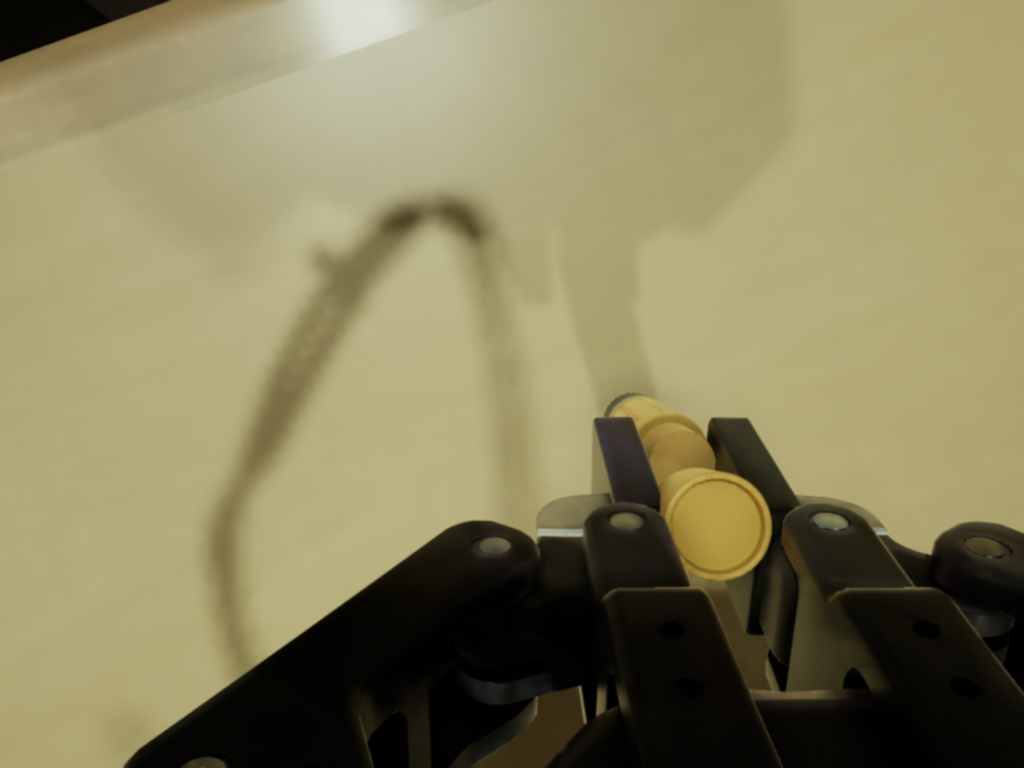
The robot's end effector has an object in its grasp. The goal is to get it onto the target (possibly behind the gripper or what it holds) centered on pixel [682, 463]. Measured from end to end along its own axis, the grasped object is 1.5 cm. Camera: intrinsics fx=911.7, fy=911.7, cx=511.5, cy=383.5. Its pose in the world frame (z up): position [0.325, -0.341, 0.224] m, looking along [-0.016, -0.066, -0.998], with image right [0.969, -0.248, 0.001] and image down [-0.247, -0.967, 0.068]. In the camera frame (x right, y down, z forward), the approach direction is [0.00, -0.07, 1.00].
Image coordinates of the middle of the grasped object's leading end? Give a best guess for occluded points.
(696, 516)
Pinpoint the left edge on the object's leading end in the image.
(647, 516)
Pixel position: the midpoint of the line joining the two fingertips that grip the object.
(666, 466)
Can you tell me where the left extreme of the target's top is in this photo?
(649, 463)
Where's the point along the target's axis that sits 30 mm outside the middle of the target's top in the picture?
(721, 496)
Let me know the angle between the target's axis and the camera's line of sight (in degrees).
14°
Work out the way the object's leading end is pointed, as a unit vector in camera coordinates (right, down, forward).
[-0.01, 0.05, 1.00]
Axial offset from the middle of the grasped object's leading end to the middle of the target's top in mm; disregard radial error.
Unclear from nearly end-on: roughly 3 to 21 mm. A side view would settle it.
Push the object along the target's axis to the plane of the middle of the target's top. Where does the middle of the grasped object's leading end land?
(676, 496)
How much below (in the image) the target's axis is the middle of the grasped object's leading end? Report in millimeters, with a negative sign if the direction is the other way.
5.8
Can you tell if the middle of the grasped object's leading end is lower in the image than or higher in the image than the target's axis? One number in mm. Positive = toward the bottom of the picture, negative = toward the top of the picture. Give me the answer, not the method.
5.8
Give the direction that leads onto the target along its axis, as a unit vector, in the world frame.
[0.00, 0.00, -1.00]
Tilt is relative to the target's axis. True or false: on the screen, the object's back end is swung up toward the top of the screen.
True
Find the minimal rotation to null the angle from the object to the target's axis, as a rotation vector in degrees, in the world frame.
[7, -2, 0]
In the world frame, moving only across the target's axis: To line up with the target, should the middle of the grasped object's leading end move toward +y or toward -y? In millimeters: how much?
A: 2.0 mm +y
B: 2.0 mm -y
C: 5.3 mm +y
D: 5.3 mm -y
C
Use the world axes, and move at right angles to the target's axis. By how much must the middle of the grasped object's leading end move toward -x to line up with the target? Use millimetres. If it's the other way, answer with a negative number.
-2.4
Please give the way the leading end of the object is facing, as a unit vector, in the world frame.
[-0.03, -0.12, -0.99]
